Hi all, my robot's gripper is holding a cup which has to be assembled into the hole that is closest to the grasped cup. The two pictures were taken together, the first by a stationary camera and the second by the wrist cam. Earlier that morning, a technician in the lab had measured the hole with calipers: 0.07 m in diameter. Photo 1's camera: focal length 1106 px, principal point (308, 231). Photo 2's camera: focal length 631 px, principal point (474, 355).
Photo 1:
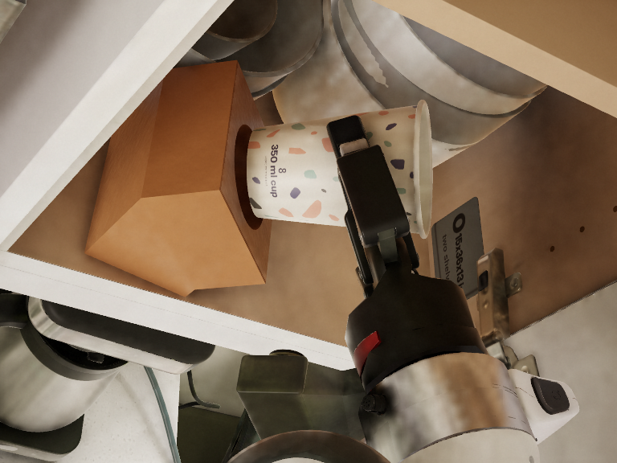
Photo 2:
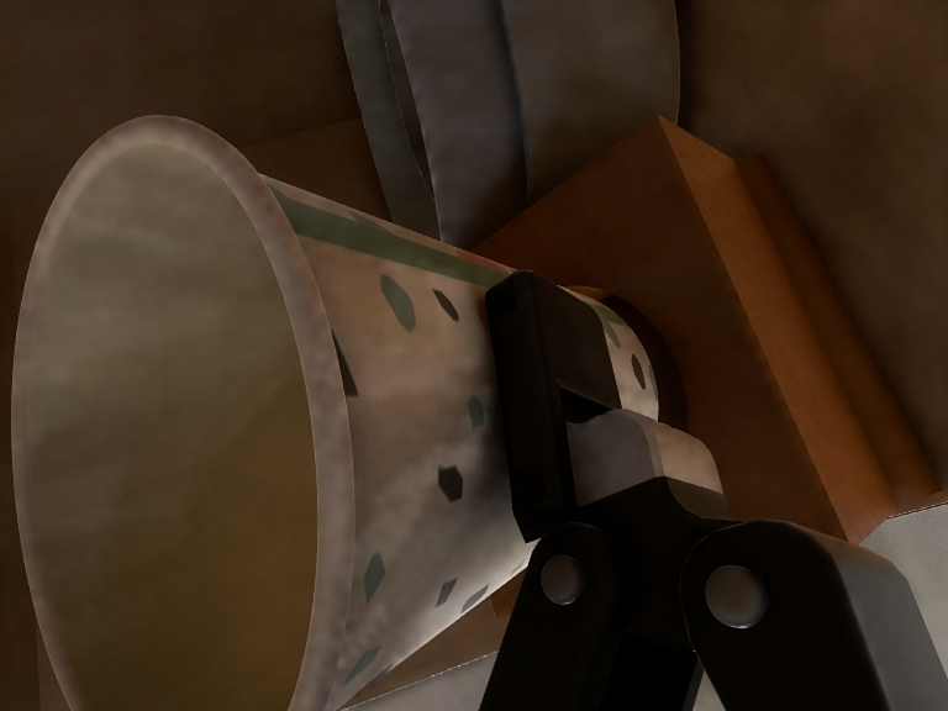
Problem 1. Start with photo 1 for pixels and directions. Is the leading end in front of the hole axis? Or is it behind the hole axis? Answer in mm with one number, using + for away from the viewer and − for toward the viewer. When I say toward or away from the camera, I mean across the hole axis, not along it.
2.6

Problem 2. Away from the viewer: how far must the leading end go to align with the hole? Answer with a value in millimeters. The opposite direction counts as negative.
-2.6

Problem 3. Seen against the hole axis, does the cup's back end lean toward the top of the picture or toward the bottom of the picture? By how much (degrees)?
down, 5°

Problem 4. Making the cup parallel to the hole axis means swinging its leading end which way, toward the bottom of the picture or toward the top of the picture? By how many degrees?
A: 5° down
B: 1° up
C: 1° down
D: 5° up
A

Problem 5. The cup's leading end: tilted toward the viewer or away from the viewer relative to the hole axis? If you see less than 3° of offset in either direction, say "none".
none

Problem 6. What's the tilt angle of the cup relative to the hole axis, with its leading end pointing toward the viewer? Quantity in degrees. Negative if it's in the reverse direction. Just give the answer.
1
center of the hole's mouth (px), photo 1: (250, 177)
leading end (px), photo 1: (257, 172)
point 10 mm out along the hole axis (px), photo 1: (265, 175)
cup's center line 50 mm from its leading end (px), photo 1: (332, 171)
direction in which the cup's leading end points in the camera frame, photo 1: [-0.98, 0.01, 0.20]
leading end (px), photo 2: (553, 402)
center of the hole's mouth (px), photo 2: (566, 413)
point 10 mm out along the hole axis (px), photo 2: (544, 416)
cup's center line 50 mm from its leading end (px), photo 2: (429, 419)
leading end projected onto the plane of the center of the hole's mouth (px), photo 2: (563, 401)
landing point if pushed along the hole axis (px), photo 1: (251, 173)
